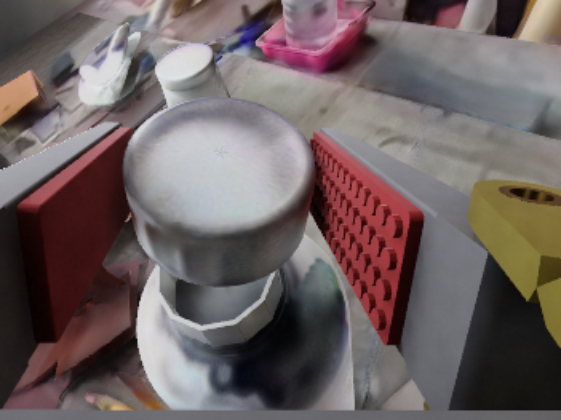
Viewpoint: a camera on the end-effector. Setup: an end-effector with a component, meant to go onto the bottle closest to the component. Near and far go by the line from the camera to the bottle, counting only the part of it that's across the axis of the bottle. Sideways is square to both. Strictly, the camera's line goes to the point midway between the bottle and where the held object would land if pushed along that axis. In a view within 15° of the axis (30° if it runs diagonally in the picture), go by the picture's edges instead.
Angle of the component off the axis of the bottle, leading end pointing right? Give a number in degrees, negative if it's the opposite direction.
-14

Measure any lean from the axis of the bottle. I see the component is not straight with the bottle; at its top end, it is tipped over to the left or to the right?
It is tipped to the right.

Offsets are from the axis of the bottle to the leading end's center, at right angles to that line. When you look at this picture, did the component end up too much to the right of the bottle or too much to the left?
right
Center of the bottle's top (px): (213, 266)
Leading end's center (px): (220, 207)
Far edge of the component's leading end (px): (192, 150)
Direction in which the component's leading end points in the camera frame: [-0.03, 0.65, 0.76]
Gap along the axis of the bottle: 28.1 mm
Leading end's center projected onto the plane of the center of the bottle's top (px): (240, 255)
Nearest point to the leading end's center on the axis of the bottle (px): (187, 220)
